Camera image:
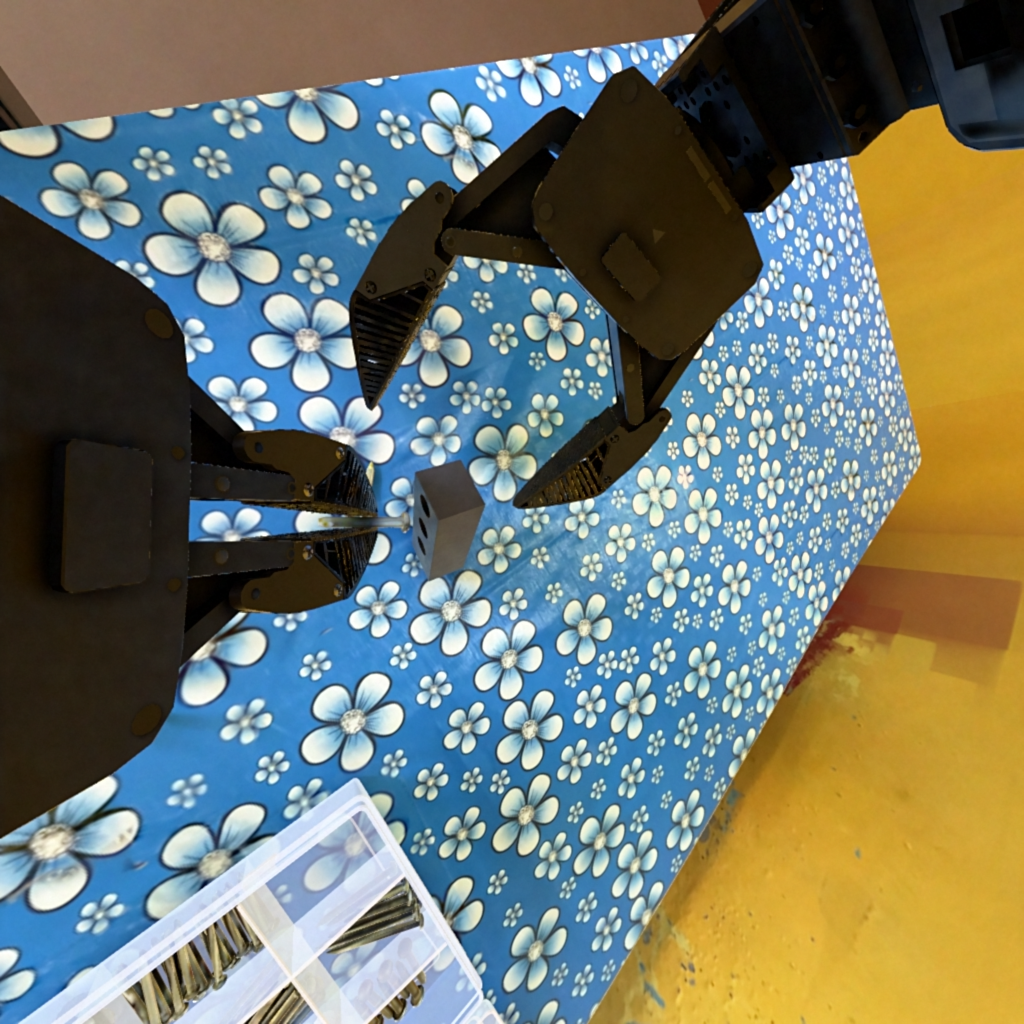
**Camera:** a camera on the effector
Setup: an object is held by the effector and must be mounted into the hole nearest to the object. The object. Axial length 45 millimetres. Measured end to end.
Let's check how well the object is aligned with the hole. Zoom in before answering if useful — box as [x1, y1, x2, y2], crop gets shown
[300, 490, 440, 630]
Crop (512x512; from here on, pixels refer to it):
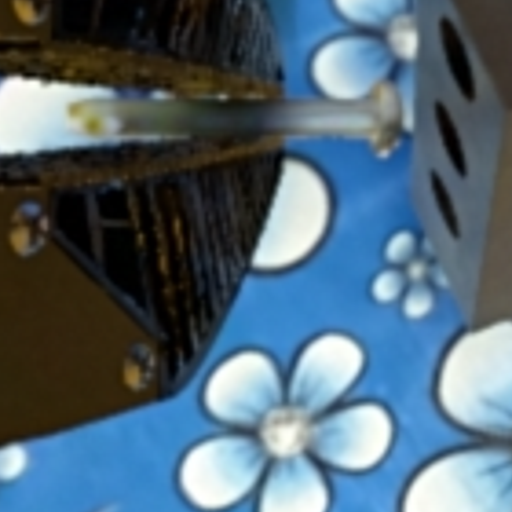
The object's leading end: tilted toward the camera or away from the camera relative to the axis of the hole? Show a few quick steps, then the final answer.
If it were straight, the object would be seen about 80° from end-on
It's seen about 74° from end-on
Its tail end leans 80 - 74 = 6° toward the camera, so its leading end points away from the camera
=> away
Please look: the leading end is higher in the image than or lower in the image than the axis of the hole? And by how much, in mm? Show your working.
Leading end at [399, 117], hole at [450, 138]
Gap along the axis ≈ 6.3 mm
Pushed straight in, it lands at [438, 104]
Its miss has a component of 36.9 px up in the image
Scale that way ≈ 6.45 px/mm
Offset = 36.9 / 6.45 = 5.7 mm
=> higher, 5.7 mm
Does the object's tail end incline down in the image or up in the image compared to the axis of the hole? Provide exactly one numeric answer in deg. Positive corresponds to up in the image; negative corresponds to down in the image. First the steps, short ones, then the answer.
Leading end at [399, 117]
30 mm back along its center line: [187, 117]
If it were straight, that would be at [196, 184]
The difference has a component of 65.9 px up in the image
At about 7.04 px/mm, that's 65.9 / 7.04 = 9.4 mm
Its tail end leans asin(9.4 / 30) = 18° that way, so its leading end points down in the image
=> 18
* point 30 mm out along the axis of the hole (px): [254, 206]
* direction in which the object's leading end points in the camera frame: [0.85, 0.01, 0.52]
